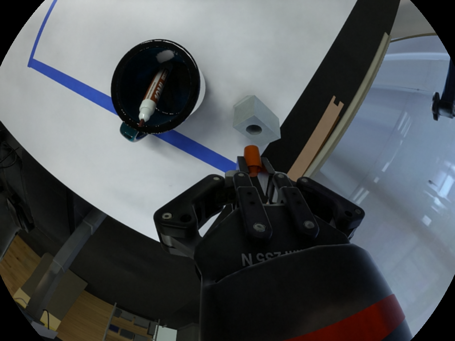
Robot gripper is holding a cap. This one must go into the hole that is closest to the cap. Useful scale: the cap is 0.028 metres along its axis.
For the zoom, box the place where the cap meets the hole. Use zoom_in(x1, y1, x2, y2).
zoom_in(200, 90, 310, 200)
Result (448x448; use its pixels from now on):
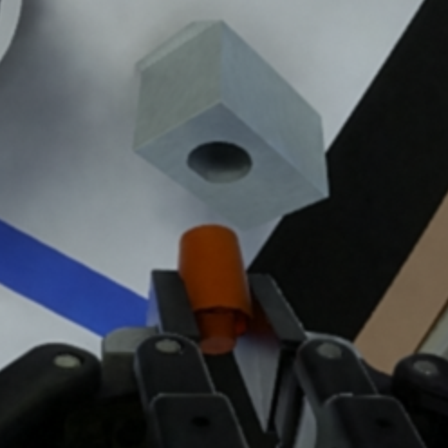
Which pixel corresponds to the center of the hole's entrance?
(219, 163)
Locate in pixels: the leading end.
(208, 241)
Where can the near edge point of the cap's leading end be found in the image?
(208, 223)
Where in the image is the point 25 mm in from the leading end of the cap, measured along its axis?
(215, 332)
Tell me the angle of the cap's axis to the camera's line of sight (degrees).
57 deg
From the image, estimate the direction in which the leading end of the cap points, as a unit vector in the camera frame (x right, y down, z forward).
[0.00, -0.89, 0.45]
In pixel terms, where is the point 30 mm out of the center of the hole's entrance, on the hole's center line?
(216, 251)
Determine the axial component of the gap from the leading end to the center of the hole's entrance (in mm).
33.2 mm
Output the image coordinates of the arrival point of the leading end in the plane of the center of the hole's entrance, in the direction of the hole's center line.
(212, 140)
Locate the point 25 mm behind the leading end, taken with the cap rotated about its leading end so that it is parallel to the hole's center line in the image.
(203, 332)
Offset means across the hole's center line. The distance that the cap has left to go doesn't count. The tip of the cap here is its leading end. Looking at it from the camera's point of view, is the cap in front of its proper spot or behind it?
front
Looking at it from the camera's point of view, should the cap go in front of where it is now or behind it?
behind
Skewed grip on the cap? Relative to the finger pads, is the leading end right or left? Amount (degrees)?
Left, 1 deg
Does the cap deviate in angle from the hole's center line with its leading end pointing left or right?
Left
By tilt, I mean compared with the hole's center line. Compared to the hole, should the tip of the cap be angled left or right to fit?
Right.
